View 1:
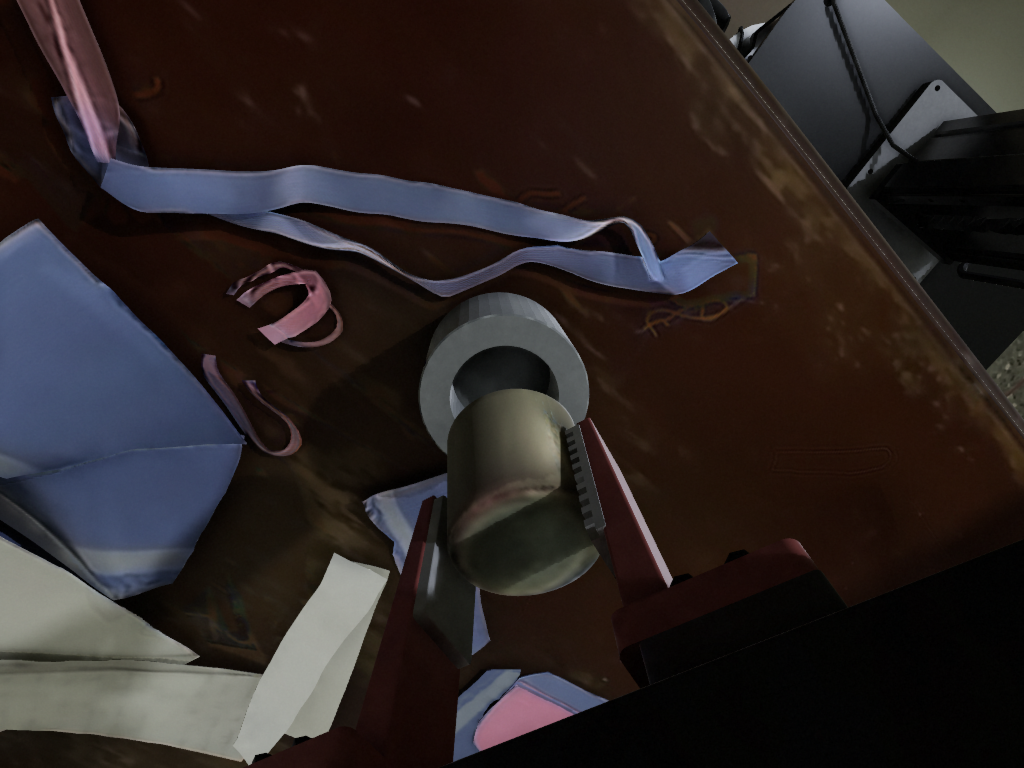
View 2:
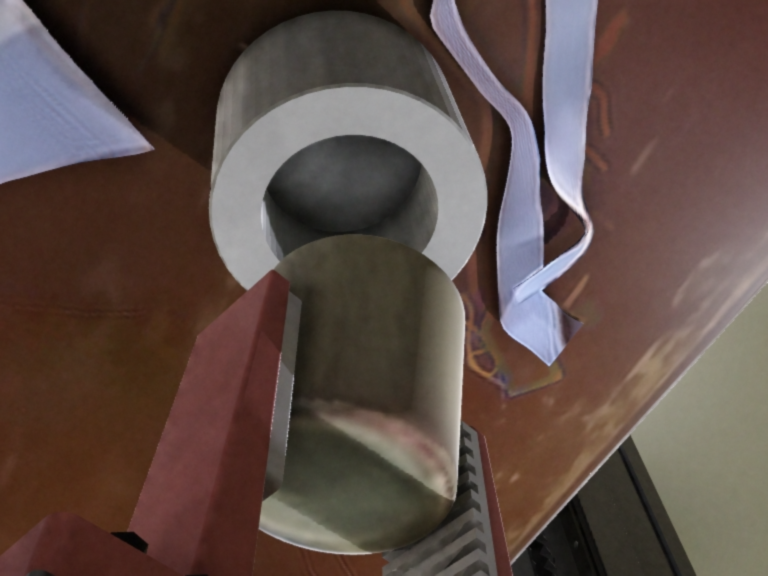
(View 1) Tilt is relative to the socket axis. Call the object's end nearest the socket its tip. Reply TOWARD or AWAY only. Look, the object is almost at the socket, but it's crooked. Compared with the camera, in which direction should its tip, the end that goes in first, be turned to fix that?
AWAY
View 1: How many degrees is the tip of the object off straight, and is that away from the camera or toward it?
13°, toward the camera
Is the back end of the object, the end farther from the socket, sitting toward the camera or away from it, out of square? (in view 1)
Away from it
